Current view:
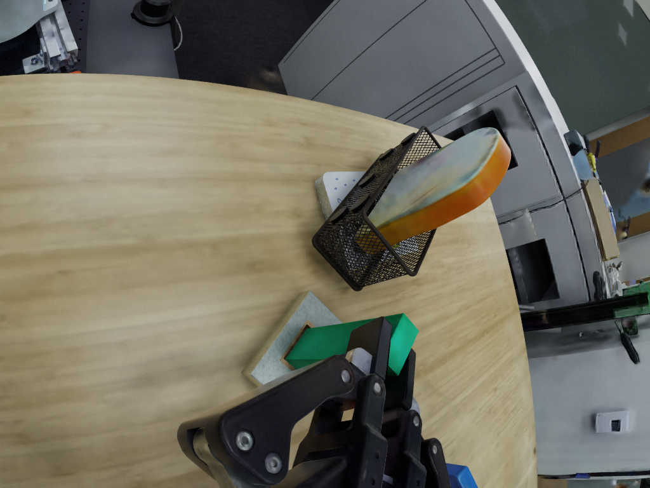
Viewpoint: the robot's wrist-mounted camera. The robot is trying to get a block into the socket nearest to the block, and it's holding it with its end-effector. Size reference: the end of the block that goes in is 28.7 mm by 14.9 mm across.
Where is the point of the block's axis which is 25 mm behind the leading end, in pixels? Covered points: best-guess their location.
[324, 349]
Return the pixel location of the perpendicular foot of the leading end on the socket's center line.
[304, 348]
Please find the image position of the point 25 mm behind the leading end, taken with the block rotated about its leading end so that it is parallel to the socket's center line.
[324, 350]
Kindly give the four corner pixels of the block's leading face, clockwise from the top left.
[307, 328], [320, 341], [299, 372], [284, 359]
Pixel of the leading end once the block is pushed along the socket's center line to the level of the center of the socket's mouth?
[302, 350]
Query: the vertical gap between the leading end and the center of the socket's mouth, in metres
0.001
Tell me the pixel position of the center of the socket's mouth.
[303, 348]
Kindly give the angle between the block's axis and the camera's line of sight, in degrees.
32
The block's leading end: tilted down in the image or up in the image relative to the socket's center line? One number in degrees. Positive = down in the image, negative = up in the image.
1
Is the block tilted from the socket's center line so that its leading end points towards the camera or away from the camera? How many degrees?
1 degree towards
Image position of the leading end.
[303, 350]
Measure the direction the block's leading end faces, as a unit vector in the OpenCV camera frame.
[-0.59, 0.28, 0.76]
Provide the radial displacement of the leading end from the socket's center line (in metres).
0.002
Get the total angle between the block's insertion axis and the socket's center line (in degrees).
1
